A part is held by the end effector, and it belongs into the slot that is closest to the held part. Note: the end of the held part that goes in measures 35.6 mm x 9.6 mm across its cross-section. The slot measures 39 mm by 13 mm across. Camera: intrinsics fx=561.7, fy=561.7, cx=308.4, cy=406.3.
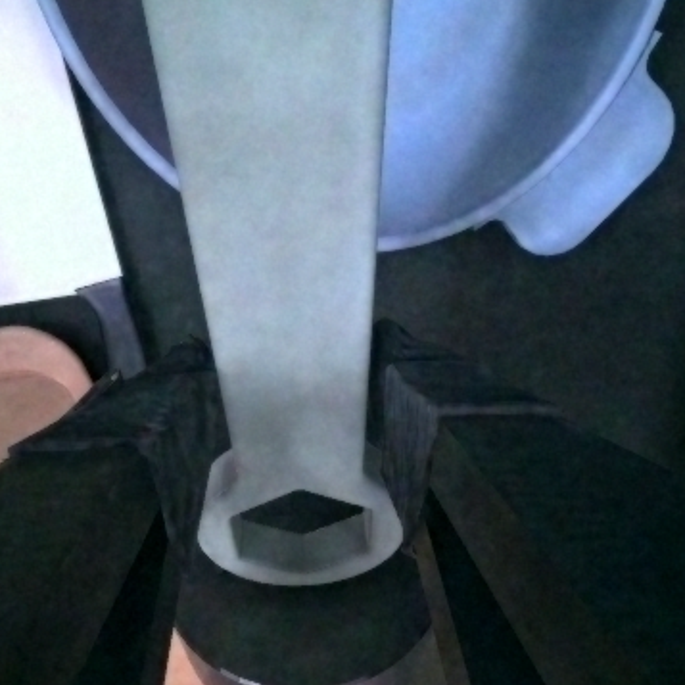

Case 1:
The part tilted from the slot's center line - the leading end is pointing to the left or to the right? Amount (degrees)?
0 degrees
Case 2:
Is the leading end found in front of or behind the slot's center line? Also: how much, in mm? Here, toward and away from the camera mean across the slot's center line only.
In front, 8.4 mm
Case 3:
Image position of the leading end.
(305, 565)
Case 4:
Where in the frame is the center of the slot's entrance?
(303, 539)
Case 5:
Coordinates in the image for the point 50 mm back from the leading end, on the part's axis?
(294, 392)
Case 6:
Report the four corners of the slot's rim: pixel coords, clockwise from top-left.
(215, 521), (384, 507), (395, 557), (213, 574)
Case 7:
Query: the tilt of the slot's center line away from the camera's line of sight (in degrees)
31 degrees
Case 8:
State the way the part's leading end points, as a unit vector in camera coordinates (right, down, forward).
[0.03, 0.70, 0.71]
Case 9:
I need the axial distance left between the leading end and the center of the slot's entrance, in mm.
3.5 mm
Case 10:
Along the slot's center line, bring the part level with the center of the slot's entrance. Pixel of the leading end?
(306, 573)
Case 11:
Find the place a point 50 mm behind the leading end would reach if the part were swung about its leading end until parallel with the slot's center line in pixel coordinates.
(295, 390)
